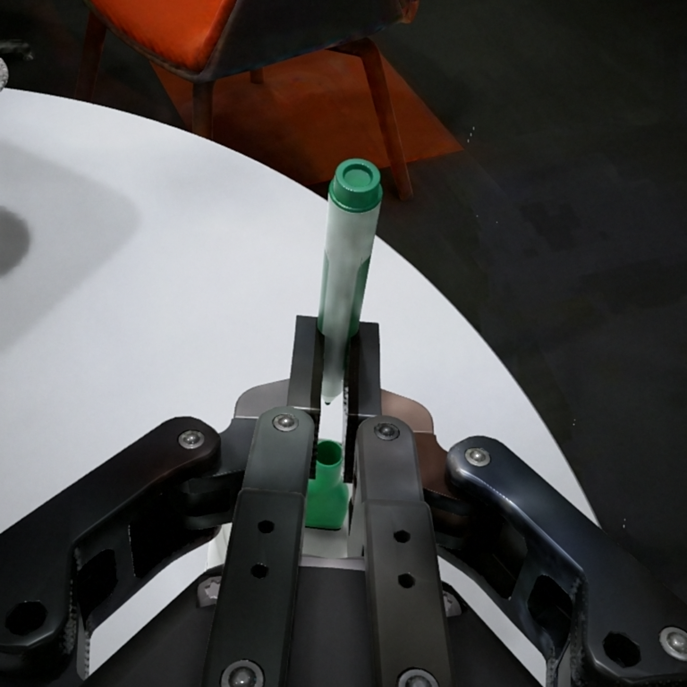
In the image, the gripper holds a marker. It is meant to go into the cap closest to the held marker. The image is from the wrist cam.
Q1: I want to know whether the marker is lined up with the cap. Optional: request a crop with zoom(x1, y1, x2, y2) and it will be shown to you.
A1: zoom(250, 310, 440, 500)
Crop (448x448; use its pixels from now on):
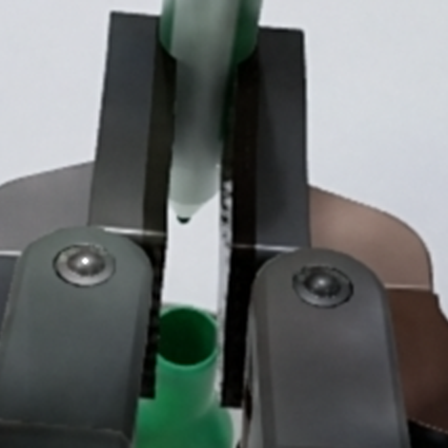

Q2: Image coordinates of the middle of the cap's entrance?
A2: (184, 337)

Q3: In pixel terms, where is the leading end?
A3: (182, 224)

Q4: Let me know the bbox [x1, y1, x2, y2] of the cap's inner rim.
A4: [151, 308, 217, 366]

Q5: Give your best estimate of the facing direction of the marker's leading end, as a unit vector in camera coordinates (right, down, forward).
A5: [-0.08, 0.50, 0.86]

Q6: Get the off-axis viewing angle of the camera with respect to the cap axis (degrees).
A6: 32°

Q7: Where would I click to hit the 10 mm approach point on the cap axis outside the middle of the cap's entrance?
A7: (190, 298)

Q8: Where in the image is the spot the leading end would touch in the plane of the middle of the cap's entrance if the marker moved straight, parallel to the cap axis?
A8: (167, 337)

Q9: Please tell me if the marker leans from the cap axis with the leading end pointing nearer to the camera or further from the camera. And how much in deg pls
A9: Further, 10°
